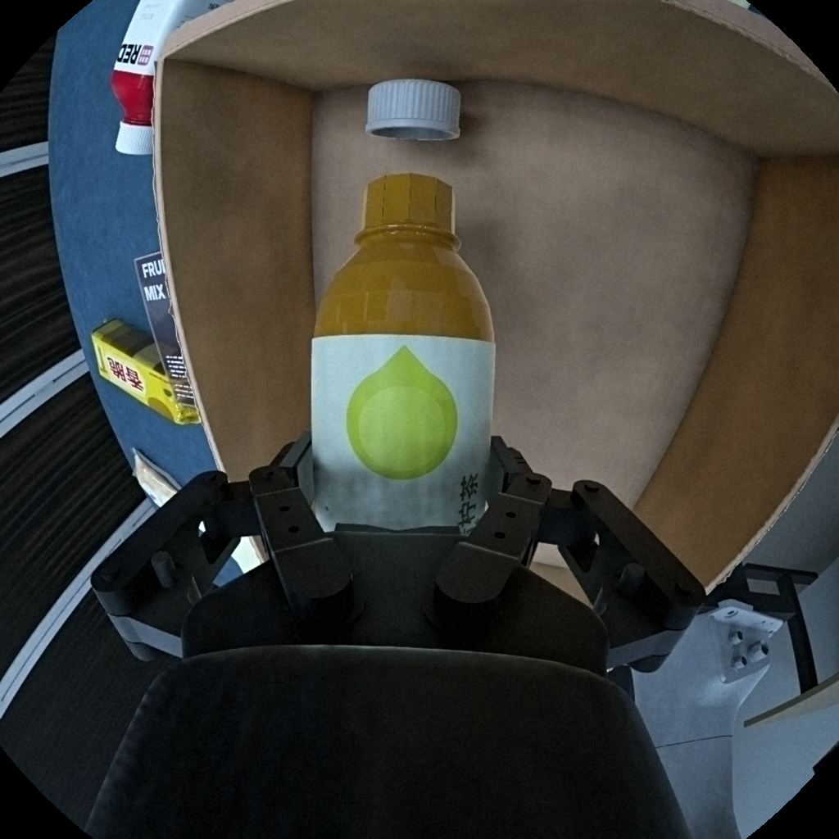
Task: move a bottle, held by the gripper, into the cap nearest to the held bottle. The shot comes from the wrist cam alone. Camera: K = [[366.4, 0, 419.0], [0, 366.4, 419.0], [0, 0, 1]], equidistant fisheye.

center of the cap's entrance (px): (412, 133)
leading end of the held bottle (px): (409, 194)
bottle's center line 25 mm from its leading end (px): (407, 251)
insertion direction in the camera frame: [0.05, -0.81, -0.58]
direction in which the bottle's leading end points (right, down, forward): [0.03, -0.99, -0.15]
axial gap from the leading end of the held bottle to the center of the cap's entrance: 2.90 cm
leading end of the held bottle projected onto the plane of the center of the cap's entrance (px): (413, 124)
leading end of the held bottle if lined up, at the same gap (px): (409, 193)
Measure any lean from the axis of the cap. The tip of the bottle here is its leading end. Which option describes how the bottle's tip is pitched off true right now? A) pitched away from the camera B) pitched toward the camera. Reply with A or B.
A
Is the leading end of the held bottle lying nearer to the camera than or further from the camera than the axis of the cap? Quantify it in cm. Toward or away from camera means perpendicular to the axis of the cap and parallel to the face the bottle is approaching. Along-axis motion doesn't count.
Unclear from this view: somewhere between 3.50 cm nearer and 2.10 cm nearer. I'd look again from closer, or from another side.
